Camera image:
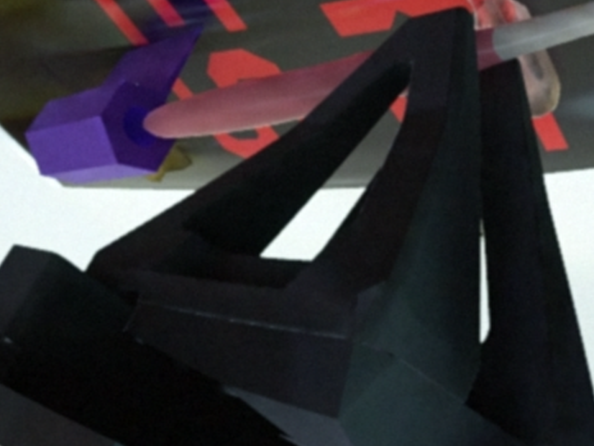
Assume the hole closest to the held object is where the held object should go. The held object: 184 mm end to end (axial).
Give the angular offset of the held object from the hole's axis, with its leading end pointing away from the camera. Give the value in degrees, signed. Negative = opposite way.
2
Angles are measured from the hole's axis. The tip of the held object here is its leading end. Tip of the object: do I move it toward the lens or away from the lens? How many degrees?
Toward the lens, 2°
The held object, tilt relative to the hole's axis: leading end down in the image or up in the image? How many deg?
1° up
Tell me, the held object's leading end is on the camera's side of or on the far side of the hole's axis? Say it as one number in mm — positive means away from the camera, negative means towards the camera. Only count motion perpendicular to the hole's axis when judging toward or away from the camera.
-4
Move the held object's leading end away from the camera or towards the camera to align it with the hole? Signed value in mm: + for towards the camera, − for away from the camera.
-4
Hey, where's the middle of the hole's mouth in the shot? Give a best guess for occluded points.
(140, 126)
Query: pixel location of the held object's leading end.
(147, 125)
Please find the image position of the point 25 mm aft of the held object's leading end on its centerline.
(204, 113)
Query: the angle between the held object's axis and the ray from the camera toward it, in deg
36
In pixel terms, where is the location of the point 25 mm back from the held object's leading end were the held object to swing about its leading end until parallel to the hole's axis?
(207, 112)
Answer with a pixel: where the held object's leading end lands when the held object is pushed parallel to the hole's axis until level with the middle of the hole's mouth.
(128, 129)
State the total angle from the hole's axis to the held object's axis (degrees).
2
